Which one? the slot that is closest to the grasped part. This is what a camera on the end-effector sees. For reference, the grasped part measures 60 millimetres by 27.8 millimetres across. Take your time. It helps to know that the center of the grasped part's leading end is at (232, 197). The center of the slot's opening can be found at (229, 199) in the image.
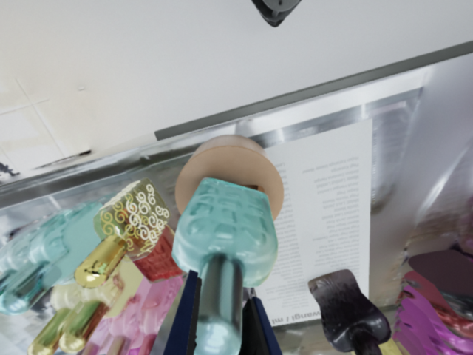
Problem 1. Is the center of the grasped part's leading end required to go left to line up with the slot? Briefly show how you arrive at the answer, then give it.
Leading end at (232, 197), slot at (229, 199)
Gap along the axis ≈ 5.6 mm
Pushed straight in, it lands at (232, 194)
Its miss has a component of 2.7 px right
Scale that way ≈ 1.08 px/mm
Offset = 2.7 / 1.08 = 2.5 mm
Answer: yes

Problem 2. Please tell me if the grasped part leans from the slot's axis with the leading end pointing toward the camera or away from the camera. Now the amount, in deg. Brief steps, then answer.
Leading end at (232, 197)
50 mm back along its center line: (227, 234)
If it were straight, that would be at (232, 235)
The difference has a component of 1.0 px toward the camera
At about 1.25 px/mm, that's 1.0 / 1.25 = 0.8 mm
Its tail end leans asin(0.8 / 50) = 1° that way, so its leading end points away from the camera
Answer: away, 1 deg

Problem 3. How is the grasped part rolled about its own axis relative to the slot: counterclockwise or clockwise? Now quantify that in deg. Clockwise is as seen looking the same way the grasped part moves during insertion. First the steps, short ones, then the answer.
Across its leading end, its midline runs from (200, 188) to (264, 206)
Matched to the slot, that would run from (199, 195) to (266, 199)
So it's rolled about 14° clockwise
Answer: clockwise, 14 deg

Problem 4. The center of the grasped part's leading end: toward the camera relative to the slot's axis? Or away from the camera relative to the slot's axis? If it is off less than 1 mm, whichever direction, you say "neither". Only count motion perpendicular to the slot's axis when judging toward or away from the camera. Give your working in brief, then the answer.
Leading end at (232, 197), slot at (229, 199)
Gap along the axis ≈ 5.6 mm
Pushed straight in, it lands at (232, 194)
Its miss has a component of 4.9 px toward the camera
Scale that way ≈ 0.95 px/mm
Offset = 4.9 / 0.95 = 5.2 mm
Answer: toward

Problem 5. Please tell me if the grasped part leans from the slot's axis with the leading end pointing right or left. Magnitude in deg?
right, 4 deg

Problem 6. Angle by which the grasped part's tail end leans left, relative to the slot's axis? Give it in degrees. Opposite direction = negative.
4

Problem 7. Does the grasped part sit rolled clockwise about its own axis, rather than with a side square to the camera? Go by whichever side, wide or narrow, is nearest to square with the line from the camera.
yes

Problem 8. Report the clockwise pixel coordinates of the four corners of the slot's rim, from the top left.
(194, 183), (265, 185), (262, 214), (196, 212)

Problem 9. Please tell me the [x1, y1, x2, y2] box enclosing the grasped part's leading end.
[197, 174, 269, 218]

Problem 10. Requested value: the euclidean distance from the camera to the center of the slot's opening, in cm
17.2 cm

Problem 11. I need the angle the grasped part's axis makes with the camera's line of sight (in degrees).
29 deg
